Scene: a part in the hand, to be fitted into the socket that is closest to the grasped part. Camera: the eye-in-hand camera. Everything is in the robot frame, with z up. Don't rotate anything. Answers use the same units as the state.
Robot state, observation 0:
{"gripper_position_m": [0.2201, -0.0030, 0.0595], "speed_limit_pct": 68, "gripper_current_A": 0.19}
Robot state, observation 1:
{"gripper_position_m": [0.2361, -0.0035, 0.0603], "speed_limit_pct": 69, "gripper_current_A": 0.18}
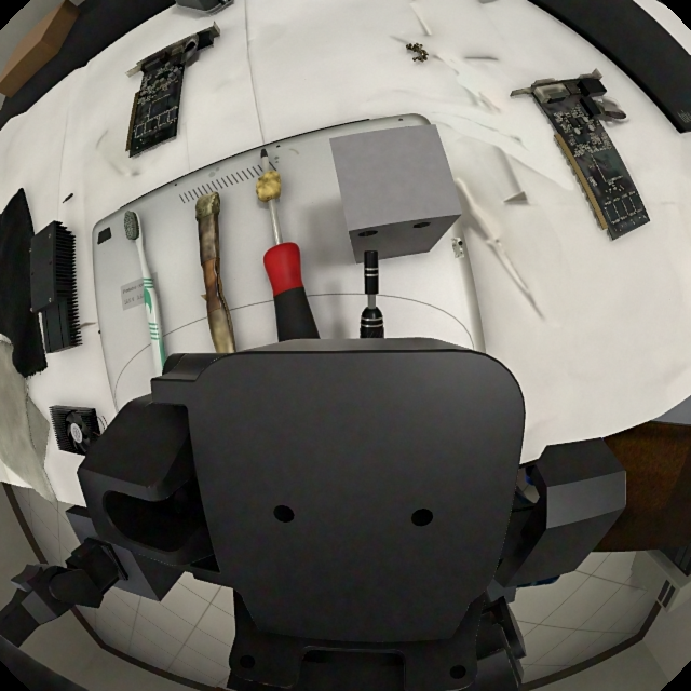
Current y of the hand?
-0.0035

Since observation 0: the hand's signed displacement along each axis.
[0.0160, -0.0005, 0.0008]

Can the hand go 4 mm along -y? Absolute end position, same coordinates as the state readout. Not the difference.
[0.2361, -0.0075, 0.0603]
